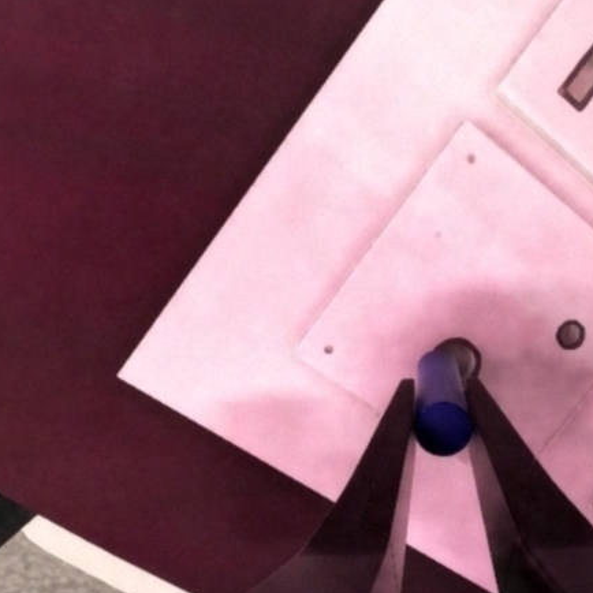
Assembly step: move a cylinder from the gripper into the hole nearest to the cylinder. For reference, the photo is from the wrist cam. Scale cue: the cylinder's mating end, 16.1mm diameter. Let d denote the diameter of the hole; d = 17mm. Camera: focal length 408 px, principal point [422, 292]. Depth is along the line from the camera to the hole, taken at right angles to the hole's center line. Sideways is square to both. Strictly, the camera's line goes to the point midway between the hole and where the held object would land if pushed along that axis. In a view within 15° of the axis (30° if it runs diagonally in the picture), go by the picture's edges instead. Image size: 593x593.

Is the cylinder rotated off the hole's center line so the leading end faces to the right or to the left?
Right
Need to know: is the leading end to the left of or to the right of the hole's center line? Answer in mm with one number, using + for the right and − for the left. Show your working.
Leading end at [437, 369], hole at [454, 364]
Gap along the axis ≈ 3.1 mm
Pushed straight in, it lands at [435, 366]
Its miss has a component of 17.8 px to the left
Scale that way ≈ 2.49 px/mm
Offset = 17.8 / 2.49 = 7.1 mm
=> -7.1
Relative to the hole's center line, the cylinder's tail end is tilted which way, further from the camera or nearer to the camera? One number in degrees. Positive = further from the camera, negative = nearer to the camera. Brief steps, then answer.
Leading end at [437, 369]
30 mm back along its center line: [440, 400]
If it were straight, that would be at [452, 402]
The difference has a component of 6.9 px nearer to the camera
At about 2.88 px/mm, that's 6.9 / 2.88 = 2.4 mm
Its tail end leans asin(2.4 / 30) = 5° that way, so its leading end points further from the camera
=> -5
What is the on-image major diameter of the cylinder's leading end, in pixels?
41 px
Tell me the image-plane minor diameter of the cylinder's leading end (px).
39 px
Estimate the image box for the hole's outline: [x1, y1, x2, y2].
[433, 344, 475, 384]
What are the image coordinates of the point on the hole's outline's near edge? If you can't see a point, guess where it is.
[445, 346]
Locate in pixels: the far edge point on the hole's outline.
[464, 382]
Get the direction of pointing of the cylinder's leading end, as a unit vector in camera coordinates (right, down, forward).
[0.01, -0.14, 0.99]
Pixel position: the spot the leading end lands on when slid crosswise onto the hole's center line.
[456, 367]
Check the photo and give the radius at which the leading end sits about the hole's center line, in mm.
7.7 mm
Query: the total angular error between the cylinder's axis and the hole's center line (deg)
8 degrees
